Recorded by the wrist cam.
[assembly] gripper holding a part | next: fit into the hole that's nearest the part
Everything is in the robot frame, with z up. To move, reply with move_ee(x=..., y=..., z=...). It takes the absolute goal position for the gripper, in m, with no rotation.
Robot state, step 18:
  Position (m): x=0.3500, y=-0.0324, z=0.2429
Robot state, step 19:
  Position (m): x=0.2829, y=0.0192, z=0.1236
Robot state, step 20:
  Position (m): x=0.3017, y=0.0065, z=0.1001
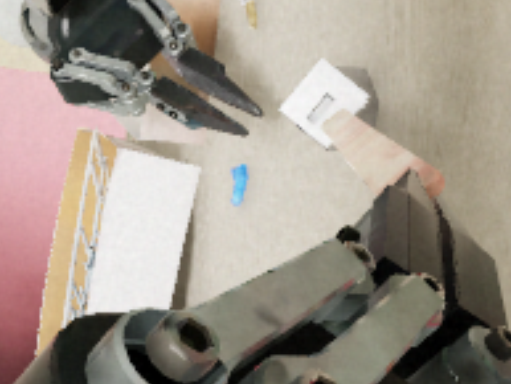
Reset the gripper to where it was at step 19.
move_ee(x=0.2829, y=0.0192, z=0.1236)

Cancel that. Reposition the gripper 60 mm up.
move_ee(x=0.3017, y=0.0065, z=0.1601)
